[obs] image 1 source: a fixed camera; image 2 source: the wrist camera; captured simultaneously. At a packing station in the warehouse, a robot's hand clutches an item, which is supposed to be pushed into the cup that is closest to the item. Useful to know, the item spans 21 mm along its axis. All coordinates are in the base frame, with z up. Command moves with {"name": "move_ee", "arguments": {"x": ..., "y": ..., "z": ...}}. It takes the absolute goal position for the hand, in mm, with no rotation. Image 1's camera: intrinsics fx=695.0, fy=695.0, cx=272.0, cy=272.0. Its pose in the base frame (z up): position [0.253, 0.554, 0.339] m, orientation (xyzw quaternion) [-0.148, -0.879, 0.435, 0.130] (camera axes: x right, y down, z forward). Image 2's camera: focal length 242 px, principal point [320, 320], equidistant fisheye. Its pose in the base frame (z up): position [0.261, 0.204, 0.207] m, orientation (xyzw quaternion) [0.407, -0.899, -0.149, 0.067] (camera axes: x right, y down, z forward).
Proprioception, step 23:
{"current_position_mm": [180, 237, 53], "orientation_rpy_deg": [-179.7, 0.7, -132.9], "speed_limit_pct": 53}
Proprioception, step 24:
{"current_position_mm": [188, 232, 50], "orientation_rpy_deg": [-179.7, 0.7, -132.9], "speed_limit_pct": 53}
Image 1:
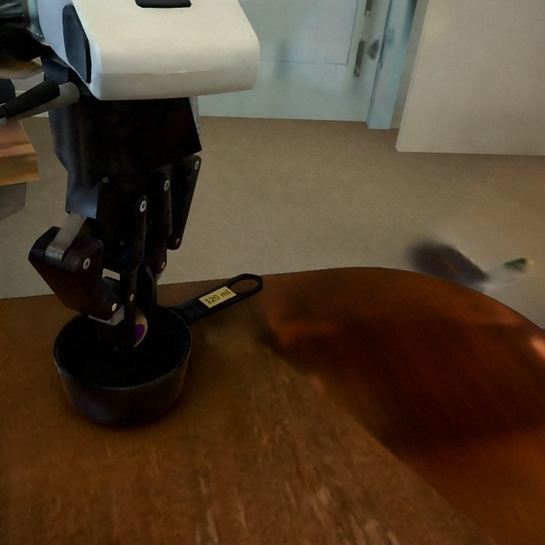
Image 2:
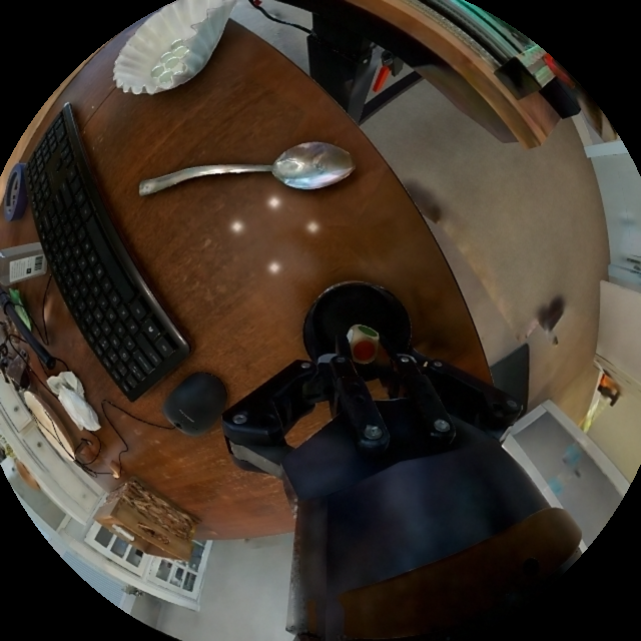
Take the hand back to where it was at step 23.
{"name": "move_ee", "arguments": {"x": 180, "y": 237, "z": 53}}

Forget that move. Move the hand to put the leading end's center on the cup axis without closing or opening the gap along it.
{"name": "move_ee", "arguments": {"x": 188, "y": 232, "z": 50}}

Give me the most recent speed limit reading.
53%
